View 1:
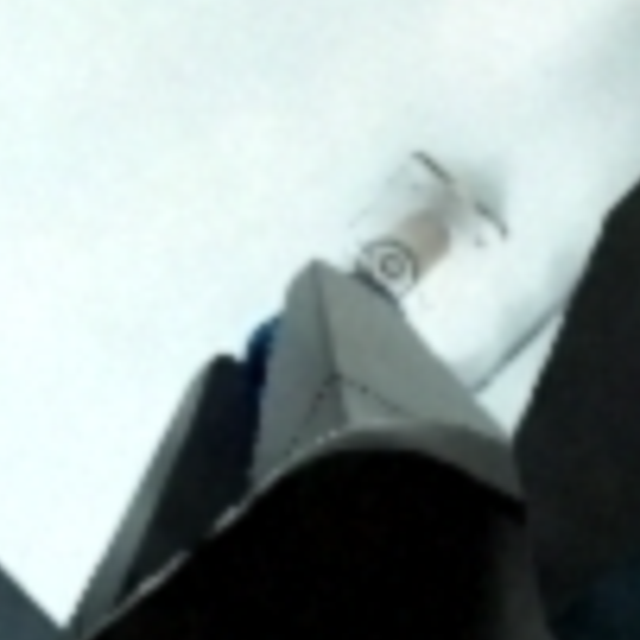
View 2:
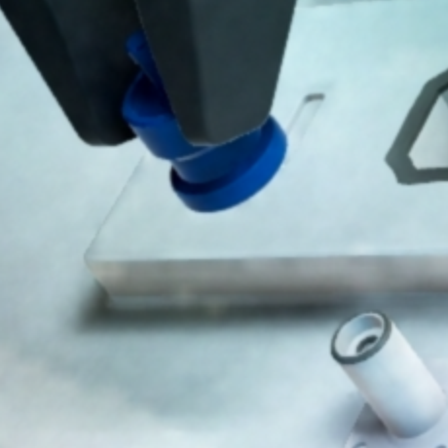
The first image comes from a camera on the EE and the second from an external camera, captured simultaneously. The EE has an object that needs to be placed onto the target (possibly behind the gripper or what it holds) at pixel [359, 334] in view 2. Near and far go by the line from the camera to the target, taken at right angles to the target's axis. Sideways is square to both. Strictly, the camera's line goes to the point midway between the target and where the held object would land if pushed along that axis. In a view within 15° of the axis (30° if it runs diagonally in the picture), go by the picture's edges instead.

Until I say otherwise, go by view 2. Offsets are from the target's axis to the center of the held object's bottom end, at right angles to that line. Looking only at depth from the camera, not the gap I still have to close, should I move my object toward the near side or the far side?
Toward the near side.
